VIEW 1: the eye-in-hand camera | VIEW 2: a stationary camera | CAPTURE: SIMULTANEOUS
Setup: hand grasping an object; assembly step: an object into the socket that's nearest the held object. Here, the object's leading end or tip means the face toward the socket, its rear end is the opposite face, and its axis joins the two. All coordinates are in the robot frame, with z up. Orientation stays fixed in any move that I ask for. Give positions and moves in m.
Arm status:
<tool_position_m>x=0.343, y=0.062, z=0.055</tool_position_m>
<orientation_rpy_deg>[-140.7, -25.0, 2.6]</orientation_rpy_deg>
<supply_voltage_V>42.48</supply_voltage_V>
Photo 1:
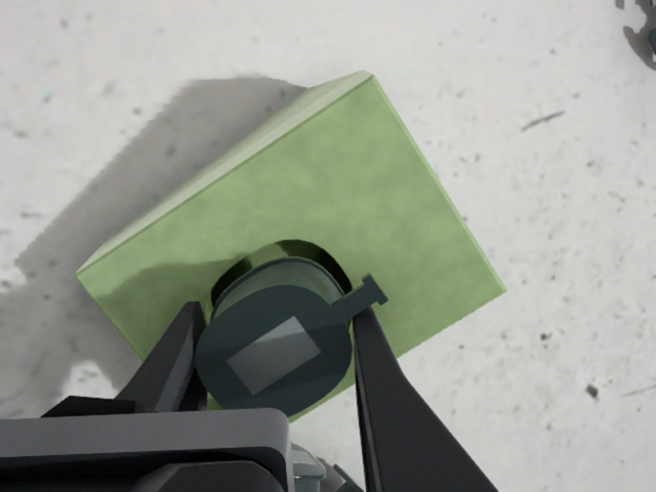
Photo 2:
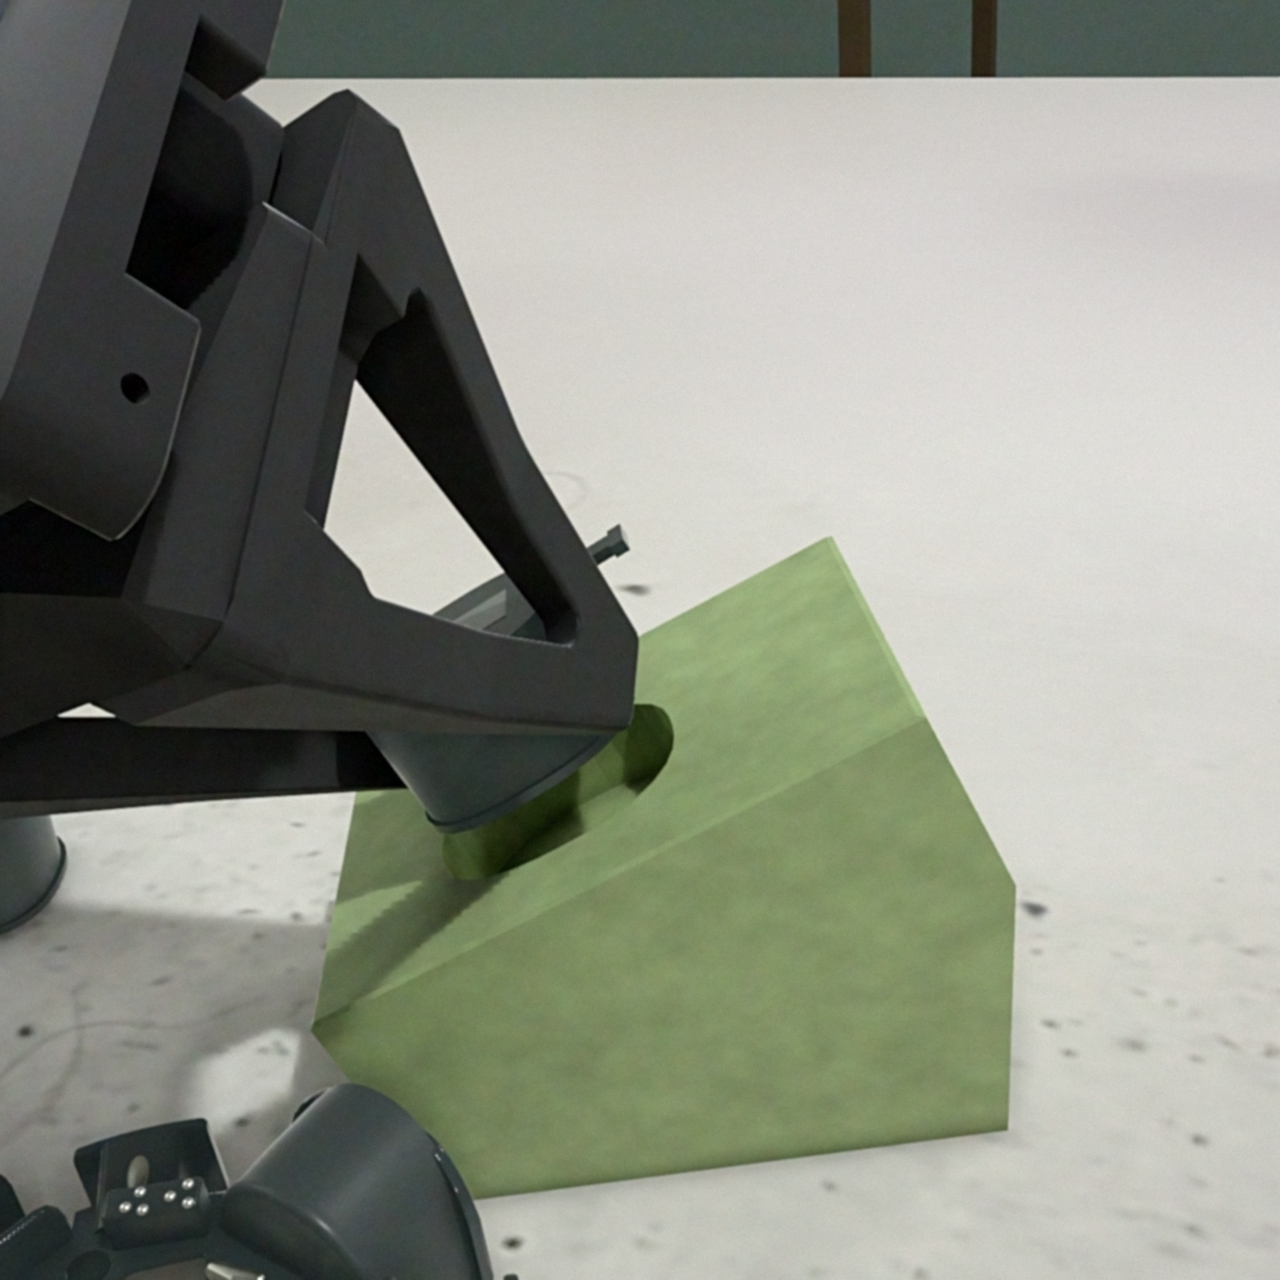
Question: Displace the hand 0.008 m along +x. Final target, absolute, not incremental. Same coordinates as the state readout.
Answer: x=0.351, y=0.062, z=0.055
